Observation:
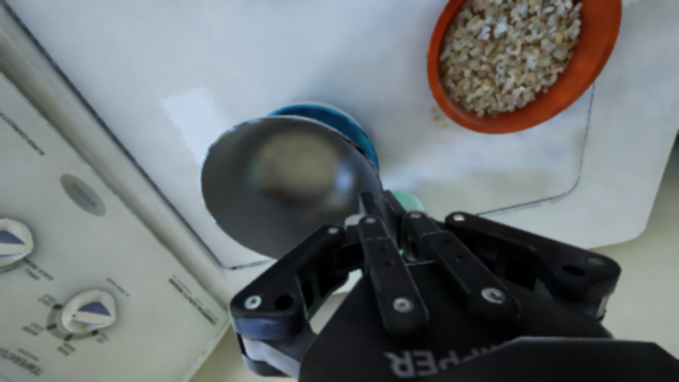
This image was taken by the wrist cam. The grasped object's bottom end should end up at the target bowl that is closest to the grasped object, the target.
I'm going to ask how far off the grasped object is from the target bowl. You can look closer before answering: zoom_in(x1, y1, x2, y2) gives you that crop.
zoom_in(150, 60, 430, 340)
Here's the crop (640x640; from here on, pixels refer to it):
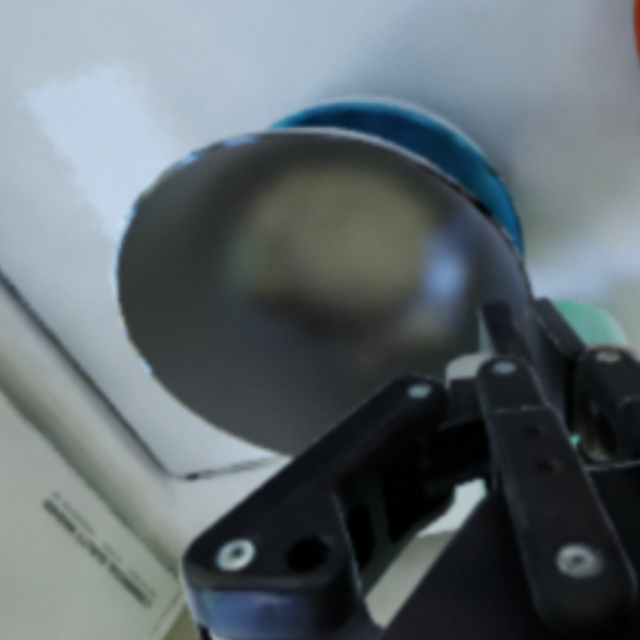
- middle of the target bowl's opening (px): (370, 255)
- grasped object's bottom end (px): (346, 247)
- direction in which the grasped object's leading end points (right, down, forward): [0.02, -0.55, 0.83]
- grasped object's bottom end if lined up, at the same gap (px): (368, 261)
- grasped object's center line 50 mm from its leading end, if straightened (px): (317, 330)
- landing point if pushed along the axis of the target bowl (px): (348, 242)
